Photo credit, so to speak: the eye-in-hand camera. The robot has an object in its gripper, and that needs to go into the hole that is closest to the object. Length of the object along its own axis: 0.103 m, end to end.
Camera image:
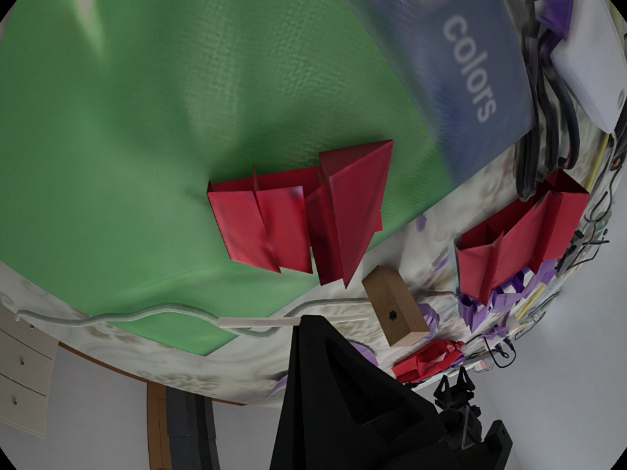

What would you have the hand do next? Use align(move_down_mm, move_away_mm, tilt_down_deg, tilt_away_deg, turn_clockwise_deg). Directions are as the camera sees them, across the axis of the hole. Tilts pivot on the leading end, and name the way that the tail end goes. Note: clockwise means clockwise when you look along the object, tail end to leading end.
align(-1.8, -9.5, -6, 10, 0)
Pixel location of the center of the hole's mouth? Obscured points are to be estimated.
[392, 315]
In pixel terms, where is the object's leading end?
[368, 315]
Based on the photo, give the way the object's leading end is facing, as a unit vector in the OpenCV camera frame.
[0.71, 0.19, 0.68]
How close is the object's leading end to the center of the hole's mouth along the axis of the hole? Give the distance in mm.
14.3 mm
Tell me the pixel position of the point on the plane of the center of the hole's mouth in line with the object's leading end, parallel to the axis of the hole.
[381, 317]
